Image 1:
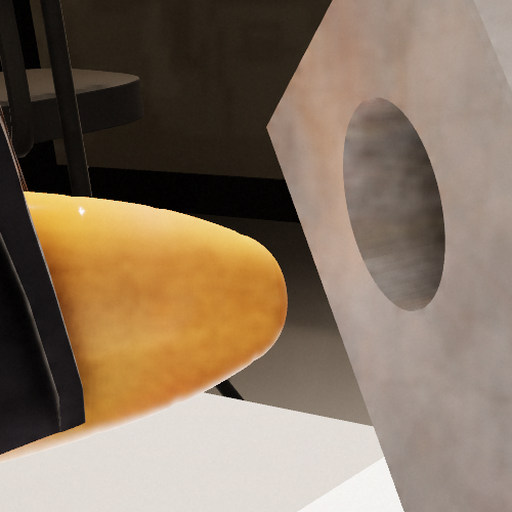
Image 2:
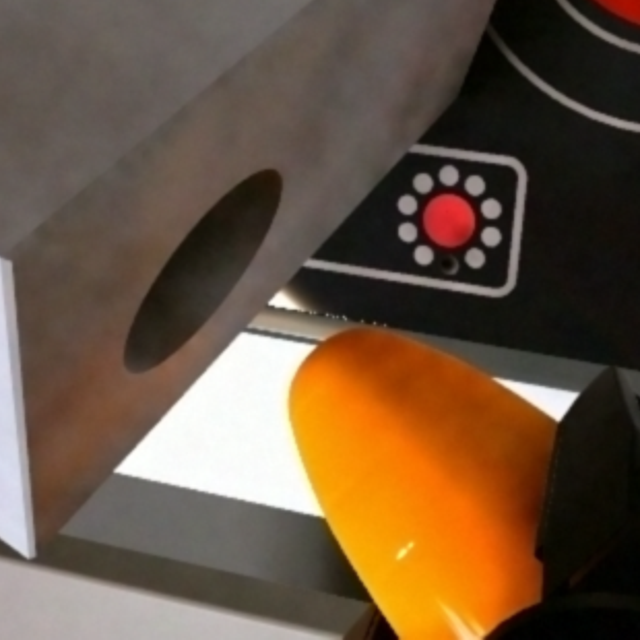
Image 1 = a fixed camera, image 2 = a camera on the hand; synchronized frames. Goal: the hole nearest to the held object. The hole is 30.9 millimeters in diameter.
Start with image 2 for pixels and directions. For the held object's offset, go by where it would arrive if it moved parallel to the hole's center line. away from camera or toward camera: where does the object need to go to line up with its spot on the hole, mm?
toward camera, 13 mm

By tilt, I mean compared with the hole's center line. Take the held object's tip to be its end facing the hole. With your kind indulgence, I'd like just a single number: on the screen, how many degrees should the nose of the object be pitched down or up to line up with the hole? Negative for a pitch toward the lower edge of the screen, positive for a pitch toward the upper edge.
-11°

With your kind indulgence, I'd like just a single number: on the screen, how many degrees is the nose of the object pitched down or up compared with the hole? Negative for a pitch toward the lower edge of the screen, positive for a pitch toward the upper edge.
+11°
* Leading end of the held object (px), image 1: [285, 293]
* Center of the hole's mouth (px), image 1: [390, 205]
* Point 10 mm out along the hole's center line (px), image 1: [326, 218]
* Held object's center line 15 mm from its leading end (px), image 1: [179, 304]
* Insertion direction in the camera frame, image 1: [0.86, -0.20, 0.47]
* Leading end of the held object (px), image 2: [313, 351]
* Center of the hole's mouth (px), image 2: [207, 271]
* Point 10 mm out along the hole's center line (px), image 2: [271, 314]
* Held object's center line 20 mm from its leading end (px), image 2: [415, 455]
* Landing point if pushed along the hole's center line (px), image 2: [225, 291]
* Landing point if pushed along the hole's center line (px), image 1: [377, 271]

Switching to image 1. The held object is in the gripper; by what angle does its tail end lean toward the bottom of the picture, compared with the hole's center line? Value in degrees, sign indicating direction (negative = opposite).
-7

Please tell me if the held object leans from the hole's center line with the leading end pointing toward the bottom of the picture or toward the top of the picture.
Down
